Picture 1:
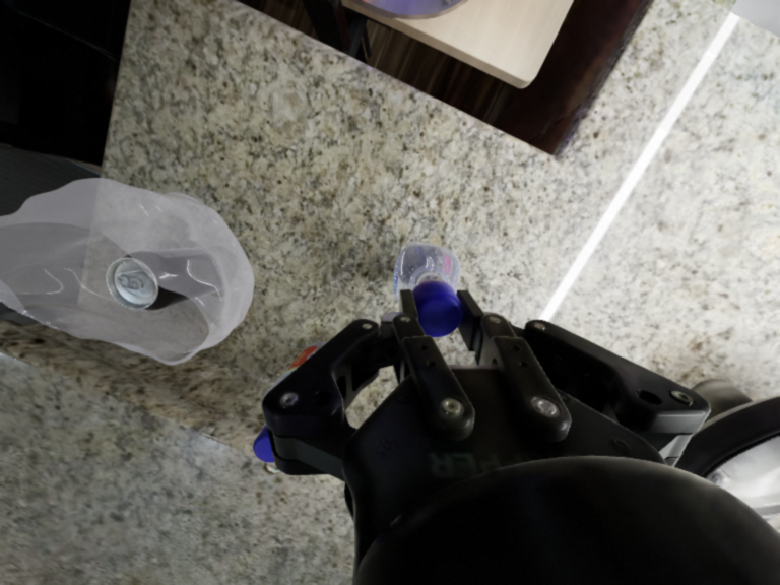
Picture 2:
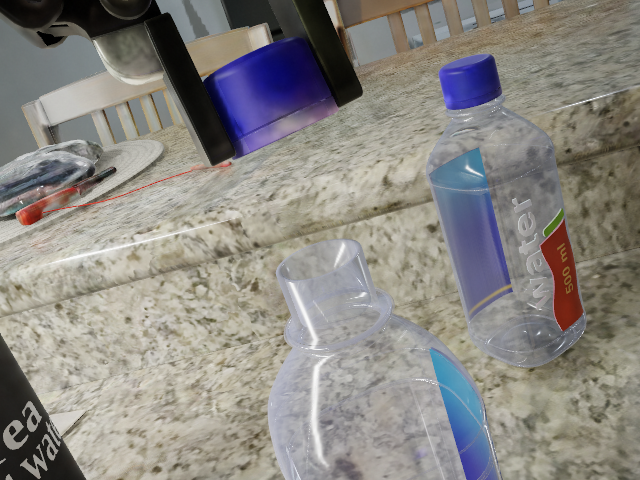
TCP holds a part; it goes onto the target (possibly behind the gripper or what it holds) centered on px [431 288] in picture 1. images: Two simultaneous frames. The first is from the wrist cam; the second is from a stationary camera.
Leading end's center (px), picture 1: (432, 301)
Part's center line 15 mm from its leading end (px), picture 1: (436, 312)
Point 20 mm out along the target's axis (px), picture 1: (434, 294)
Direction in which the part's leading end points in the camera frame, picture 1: [-0.01, -0.41, 0.91]
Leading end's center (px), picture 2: (286, 135)
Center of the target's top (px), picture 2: (318, 259)
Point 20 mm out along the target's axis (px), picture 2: (295, 194)
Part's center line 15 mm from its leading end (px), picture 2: (261, 82)
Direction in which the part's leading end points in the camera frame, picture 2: [0.42, 0.89, 0.18]
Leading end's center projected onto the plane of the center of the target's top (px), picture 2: (327, 253)
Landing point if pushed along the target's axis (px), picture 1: (427, 290)
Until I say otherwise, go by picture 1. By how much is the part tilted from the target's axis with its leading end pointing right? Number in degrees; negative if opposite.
-3
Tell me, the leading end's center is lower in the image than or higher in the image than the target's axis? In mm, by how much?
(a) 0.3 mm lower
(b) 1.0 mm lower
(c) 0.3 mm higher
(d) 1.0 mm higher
b
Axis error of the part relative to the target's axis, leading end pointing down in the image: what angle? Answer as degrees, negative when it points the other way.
-12
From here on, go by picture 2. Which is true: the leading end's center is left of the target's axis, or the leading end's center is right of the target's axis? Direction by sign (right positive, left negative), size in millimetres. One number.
2.9
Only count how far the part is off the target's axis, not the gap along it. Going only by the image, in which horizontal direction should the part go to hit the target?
Leftward
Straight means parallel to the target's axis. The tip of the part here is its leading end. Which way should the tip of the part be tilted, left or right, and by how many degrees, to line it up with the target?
Left, 6 degrees
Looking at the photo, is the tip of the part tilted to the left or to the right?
To the right.
